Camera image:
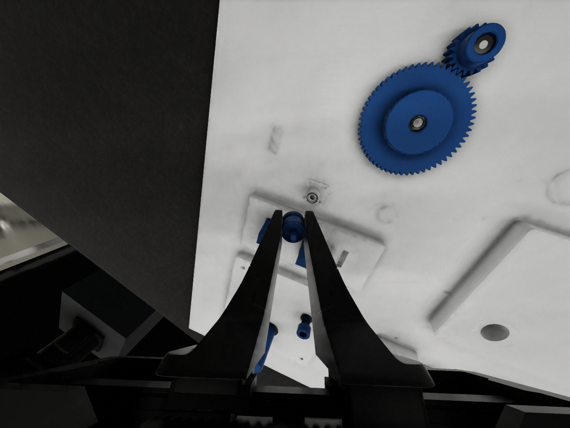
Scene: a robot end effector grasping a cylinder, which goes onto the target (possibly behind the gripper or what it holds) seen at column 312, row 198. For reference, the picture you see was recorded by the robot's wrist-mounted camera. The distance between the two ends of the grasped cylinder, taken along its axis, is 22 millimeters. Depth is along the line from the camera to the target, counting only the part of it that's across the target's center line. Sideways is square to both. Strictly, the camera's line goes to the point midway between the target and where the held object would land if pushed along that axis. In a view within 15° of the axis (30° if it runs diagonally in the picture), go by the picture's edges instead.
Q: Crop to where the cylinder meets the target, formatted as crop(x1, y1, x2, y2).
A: crop(230, 160, 330, 260)
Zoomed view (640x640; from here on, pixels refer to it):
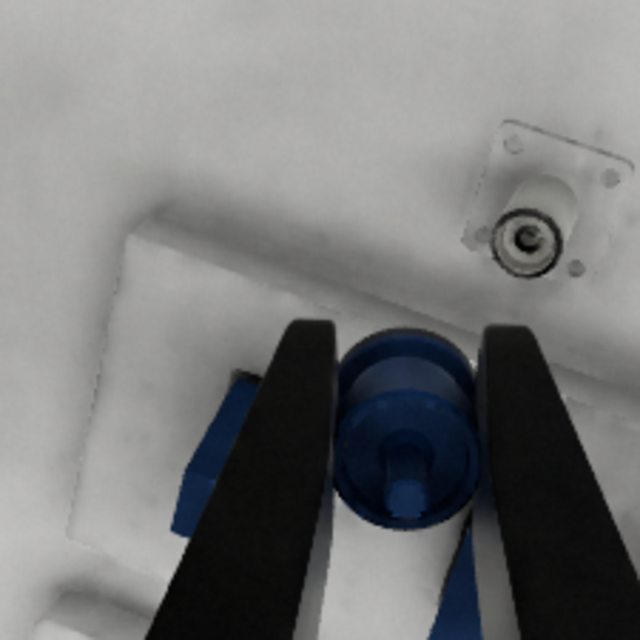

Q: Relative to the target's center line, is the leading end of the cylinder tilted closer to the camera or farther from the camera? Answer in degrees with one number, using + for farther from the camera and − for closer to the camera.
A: 8.1

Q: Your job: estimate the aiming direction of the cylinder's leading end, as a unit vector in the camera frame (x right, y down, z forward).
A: [0.03, -0.35, 0.94]

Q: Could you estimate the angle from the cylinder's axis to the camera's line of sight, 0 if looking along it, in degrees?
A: 22.4

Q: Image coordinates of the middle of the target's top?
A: (525,244)

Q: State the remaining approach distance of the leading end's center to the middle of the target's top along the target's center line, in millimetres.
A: 32.6 mm

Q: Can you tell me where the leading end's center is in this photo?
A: (404,396)

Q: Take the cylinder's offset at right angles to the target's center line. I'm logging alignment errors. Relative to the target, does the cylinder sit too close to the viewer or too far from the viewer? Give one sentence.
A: It sits too far from the viewer.

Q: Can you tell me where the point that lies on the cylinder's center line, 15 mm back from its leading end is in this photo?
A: (405,464)

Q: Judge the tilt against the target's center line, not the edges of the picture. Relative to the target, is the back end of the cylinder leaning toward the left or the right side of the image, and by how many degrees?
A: Toward the right side, 11.7 degrees

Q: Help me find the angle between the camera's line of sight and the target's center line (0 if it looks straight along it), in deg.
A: 19.7

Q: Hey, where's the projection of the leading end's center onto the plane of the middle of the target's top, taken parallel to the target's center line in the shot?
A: (470,284)
